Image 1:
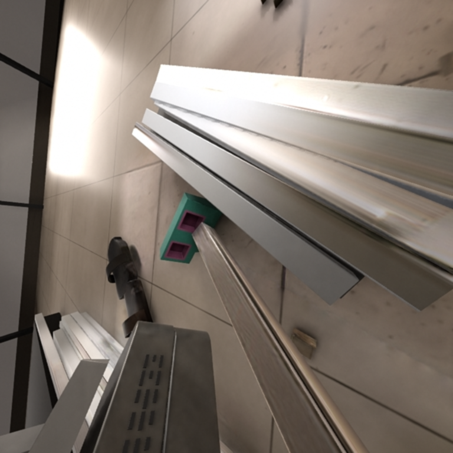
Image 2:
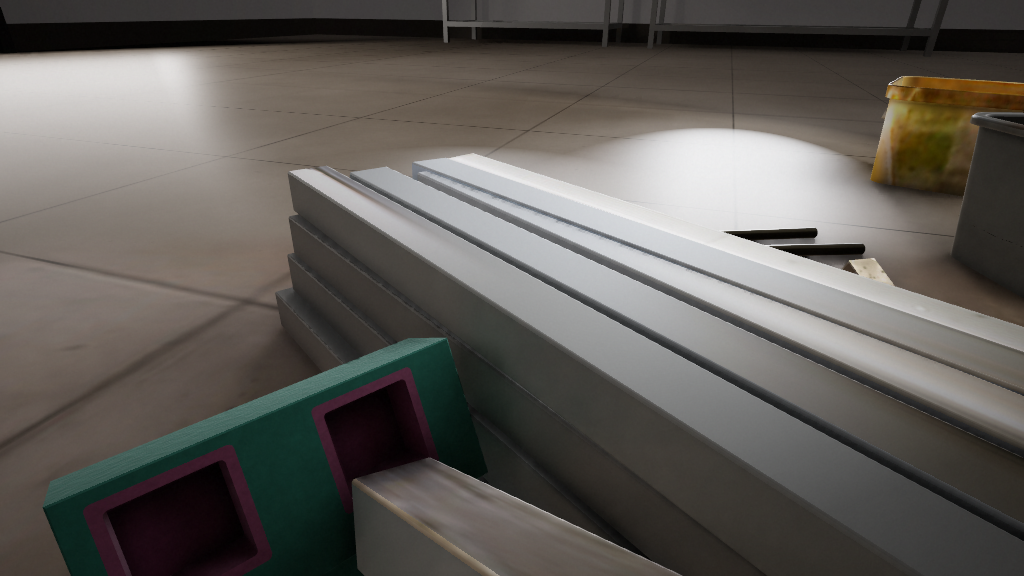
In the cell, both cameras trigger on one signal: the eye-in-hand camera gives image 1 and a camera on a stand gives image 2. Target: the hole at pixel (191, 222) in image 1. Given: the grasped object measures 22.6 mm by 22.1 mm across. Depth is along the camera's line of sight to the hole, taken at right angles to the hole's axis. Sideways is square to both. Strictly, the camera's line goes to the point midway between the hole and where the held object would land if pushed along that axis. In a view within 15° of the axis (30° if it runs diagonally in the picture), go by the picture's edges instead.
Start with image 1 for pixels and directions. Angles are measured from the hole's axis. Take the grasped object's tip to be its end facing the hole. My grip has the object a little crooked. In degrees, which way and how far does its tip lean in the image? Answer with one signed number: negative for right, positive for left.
2°
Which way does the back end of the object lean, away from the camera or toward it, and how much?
Away from the camera, 3 degrees.
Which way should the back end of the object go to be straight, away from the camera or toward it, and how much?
Toward the camera, 3 degrees.
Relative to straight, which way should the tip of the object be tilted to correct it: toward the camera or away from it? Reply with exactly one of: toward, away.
away
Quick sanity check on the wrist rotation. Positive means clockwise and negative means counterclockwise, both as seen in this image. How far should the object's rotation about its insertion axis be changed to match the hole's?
-13°
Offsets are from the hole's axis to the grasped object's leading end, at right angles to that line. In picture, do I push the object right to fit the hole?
No
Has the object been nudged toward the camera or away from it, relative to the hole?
Away from it
